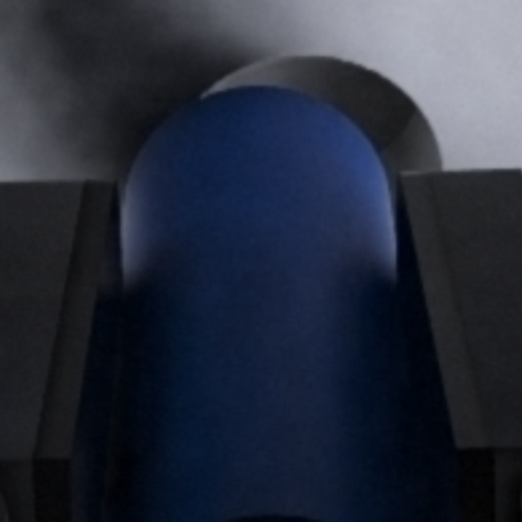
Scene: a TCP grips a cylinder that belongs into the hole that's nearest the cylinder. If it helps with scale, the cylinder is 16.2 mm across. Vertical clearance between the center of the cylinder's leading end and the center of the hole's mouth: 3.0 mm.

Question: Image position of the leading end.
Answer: (257, 205)
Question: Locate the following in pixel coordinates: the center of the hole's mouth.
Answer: (304, 176)
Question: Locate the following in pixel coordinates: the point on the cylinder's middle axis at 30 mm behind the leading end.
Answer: (264, 460)
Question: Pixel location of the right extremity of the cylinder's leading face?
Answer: (389, 201)
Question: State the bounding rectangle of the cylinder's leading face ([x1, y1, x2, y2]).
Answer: [125, 82, 388, 325]
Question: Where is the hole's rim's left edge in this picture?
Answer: (168, 180)
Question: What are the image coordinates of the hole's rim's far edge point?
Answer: (306, 292)
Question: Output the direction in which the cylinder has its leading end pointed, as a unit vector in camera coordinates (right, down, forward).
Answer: [-0.01, -0.25, 0.97]
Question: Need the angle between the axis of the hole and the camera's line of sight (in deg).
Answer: 31°
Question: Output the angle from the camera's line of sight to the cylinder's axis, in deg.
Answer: 25°
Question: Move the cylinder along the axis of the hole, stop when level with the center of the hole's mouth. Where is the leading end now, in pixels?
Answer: (256, 179)
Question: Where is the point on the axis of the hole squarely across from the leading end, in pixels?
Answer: (305, 203)
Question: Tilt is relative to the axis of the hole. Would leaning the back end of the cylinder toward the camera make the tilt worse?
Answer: Yes
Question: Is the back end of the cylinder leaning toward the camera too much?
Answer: Yes
